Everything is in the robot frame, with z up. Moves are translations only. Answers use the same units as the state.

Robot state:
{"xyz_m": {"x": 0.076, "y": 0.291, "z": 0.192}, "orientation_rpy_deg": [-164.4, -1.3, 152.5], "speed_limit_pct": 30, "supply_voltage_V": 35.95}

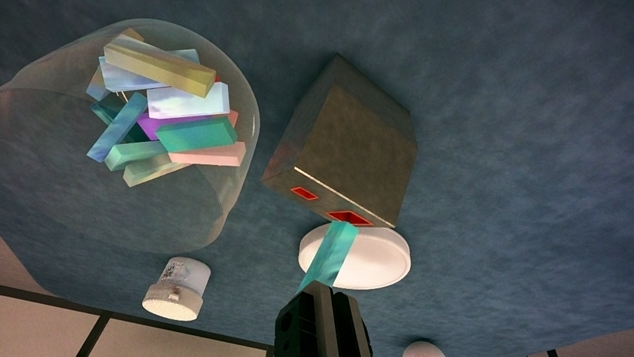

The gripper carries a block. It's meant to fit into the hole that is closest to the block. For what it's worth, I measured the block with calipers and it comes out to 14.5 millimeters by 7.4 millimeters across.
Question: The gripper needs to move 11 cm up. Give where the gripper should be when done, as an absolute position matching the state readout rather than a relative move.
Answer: {"x": 0.076, "y": 0.291, "z": 0.302}
